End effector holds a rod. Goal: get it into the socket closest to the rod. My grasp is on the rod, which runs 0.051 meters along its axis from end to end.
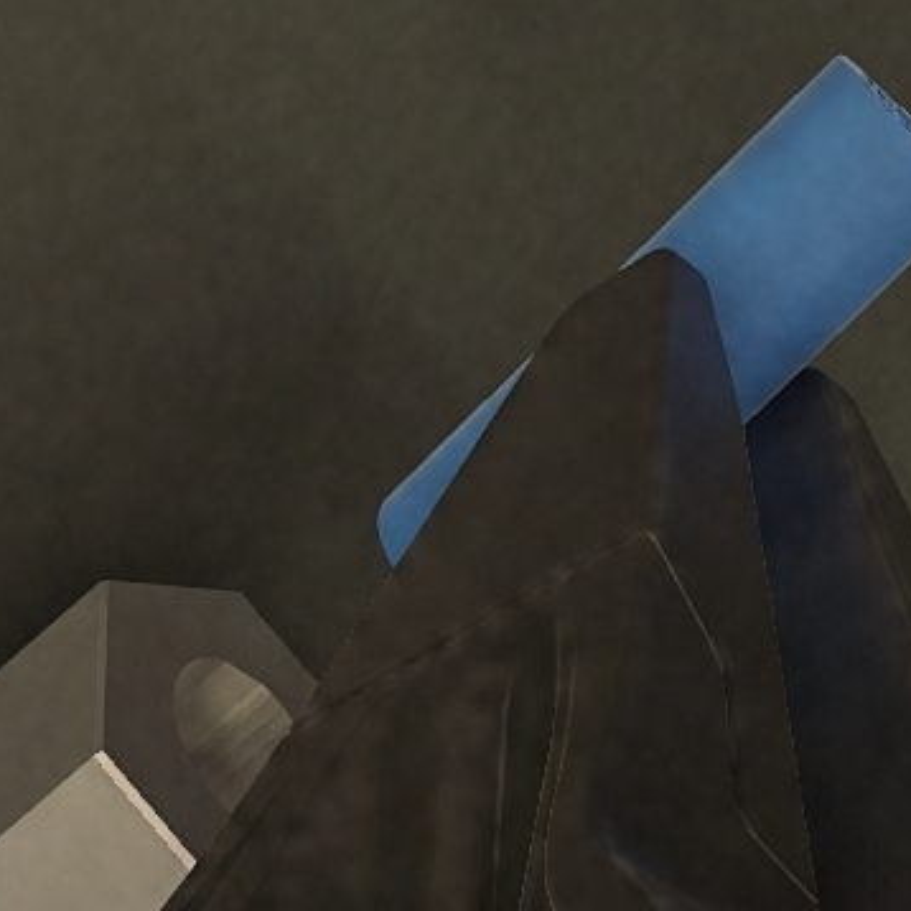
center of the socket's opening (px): x=248, y=746
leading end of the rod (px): x=438, y=583
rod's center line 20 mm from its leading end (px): x=622, y=403
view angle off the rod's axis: 67°
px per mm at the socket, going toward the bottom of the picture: 12.4
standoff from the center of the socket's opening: 25.0 mm
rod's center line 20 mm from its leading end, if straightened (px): x=634, y=415
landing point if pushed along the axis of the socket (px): x=197, y=790
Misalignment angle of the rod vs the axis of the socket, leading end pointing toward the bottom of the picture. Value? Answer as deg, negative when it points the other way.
4
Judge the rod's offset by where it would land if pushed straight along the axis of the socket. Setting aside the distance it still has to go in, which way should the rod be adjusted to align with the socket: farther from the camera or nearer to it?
Farther
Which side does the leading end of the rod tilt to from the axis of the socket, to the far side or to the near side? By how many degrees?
1° to the far side
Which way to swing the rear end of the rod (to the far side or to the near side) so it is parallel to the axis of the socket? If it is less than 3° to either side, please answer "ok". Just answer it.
ok
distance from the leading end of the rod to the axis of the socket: 9.6 mm
